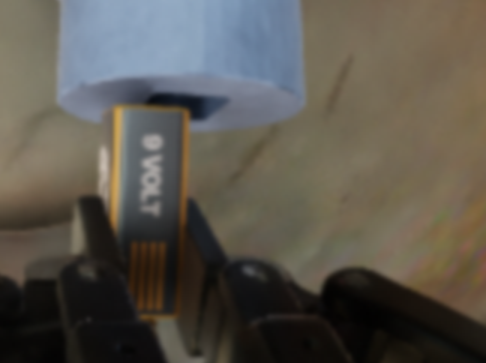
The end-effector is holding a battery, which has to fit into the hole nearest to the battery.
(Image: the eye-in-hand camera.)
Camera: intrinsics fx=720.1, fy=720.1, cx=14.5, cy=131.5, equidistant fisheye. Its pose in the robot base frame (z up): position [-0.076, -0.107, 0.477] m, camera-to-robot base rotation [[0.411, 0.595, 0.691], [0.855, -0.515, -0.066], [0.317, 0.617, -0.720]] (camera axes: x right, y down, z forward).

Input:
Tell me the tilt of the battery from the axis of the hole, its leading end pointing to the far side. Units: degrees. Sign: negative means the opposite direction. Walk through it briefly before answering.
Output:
If it were straight, the battery would be seen about 77° from end-on
It's seen about 86° from end-on
Its tail end leans 86 - 77 = 9° to the far side, so its leading end points to the near side
So: -9

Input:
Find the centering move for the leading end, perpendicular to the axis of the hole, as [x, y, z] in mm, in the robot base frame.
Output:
[10.7, 7.5, -0.8]

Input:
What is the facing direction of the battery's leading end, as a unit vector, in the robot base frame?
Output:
[-0.55, 0.54, -0.63]

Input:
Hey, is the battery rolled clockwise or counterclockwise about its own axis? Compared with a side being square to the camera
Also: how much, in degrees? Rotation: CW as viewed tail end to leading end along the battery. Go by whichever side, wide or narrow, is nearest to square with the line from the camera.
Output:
clockwise, 10°
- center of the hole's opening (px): (180, 108)
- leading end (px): (143, 110)
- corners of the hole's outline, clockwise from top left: (154, 91), (234, 97), (202, 121), (133, 117)
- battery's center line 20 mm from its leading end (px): (139, 198)
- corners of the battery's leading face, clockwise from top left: (99, 112), (114, 104), (192, 107), (167, 115)
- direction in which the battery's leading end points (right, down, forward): [0.04, -1.00, 0.04]
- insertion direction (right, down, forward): [0.06, -0.98, 0.18]
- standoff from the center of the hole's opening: 2.9 mm
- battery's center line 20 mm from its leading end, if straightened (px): (140, 198)
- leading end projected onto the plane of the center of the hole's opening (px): (143, 98)
